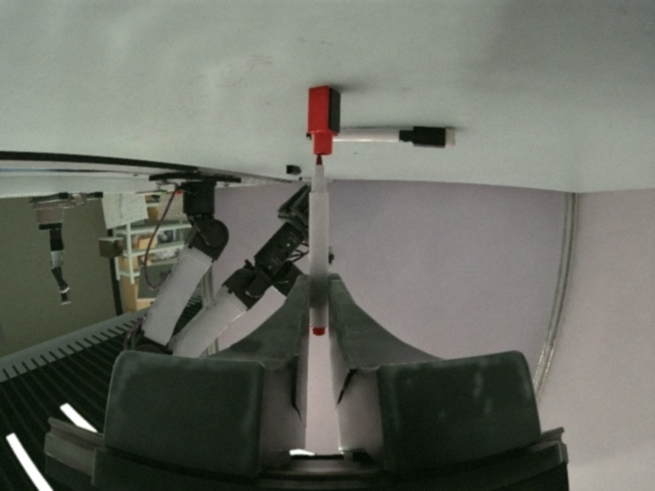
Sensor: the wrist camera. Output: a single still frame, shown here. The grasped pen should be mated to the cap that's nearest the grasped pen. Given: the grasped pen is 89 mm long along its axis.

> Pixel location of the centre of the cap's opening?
(322, 153)

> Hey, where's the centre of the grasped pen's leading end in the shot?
(319, 154)

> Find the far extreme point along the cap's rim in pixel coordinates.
(322, 155)

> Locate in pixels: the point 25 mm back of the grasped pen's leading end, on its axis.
(318, 206)

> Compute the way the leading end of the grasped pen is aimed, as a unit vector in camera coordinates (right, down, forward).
[0.00, -0.99, -0.13]

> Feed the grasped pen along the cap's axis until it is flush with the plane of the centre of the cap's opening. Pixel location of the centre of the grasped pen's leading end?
(319, 152)

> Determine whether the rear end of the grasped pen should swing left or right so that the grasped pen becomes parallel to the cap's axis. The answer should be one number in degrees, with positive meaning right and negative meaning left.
-1

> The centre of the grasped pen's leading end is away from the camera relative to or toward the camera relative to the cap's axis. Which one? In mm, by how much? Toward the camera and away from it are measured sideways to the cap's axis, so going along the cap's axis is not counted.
Unclear from this view: probably between 12 mm toward and 1 mm away. A closer look or another angle would help.

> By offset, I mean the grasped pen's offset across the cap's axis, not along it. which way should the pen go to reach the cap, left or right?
right

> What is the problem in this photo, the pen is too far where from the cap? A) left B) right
A
